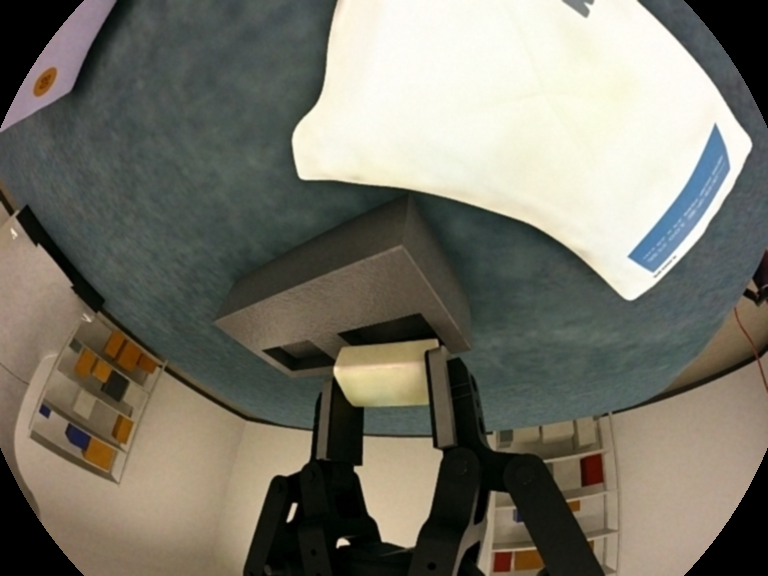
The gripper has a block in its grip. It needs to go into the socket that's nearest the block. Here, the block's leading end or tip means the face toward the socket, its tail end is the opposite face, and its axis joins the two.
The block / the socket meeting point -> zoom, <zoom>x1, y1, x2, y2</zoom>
<zoom>260, 240, 490, 470</zoom>
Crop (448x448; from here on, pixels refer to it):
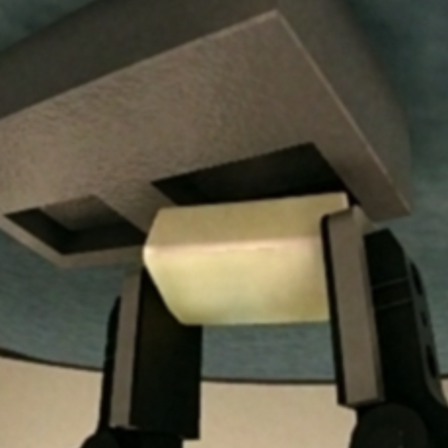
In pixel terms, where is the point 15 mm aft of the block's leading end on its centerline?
[252, 287]
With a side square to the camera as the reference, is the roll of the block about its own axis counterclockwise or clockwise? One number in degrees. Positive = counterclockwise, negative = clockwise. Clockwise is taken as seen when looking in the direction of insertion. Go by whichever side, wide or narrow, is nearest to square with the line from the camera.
20
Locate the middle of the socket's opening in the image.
[254, 195]
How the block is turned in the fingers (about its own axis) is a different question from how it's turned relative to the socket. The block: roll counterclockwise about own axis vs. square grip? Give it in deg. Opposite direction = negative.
-15
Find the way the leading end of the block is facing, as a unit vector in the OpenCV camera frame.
[0.15, -0.50, 0.85]
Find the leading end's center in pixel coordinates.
[261, 237]
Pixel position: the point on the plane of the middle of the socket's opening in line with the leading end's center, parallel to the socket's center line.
[267, 195]
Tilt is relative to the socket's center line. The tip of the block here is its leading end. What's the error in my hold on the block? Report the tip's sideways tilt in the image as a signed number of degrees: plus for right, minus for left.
2°
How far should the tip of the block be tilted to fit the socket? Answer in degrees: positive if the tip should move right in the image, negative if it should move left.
-2°
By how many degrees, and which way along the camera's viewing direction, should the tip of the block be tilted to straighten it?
18° toward the camera
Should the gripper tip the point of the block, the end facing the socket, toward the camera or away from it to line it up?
Toward the camera
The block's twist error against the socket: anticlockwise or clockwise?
The twist error is clockwise.
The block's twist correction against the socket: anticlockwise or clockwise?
The twist correction is anticlockwise.
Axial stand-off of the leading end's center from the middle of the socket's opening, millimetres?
11.3 mm
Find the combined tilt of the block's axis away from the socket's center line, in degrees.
18°
